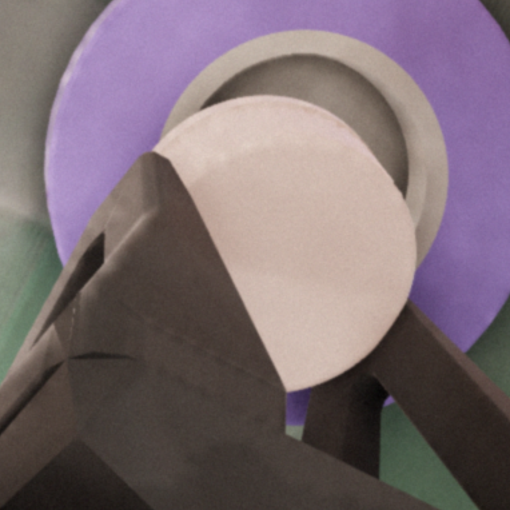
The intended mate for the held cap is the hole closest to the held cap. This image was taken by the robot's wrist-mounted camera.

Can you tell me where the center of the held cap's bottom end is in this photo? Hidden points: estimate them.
(256, 226)
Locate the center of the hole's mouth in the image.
(302, 182)
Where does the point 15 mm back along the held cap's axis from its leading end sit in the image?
(280, 267)
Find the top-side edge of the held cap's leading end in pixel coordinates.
(263, 95)
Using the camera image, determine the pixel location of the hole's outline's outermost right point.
(426, 180)
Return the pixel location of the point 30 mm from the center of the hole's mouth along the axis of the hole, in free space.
(349, 209)
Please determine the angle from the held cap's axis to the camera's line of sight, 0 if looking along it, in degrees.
25 degrees
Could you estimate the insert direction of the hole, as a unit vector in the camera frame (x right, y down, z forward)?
[-0.15, -0.18, 0.97]
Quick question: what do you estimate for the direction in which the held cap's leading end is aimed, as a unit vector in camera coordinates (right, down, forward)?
[-0.20, -0.39, 0.90]
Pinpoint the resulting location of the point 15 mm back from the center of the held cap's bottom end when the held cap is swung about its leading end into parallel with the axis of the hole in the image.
(276, 243)
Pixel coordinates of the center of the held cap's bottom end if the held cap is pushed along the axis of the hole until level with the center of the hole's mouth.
(238, 211)
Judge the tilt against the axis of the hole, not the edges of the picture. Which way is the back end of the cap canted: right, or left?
It's canted right.
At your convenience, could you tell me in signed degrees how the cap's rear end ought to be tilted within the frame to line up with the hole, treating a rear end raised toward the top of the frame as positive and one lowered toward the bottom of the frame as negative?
+13°
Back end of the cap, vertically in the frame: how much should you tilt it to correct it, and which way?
13°, up
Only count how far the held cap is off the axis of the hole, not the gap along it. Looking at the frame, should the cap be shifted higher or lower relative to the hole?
Higher
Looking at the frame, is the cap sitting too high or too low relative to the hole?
Too low
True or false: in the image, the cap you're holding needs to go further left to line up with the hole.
False
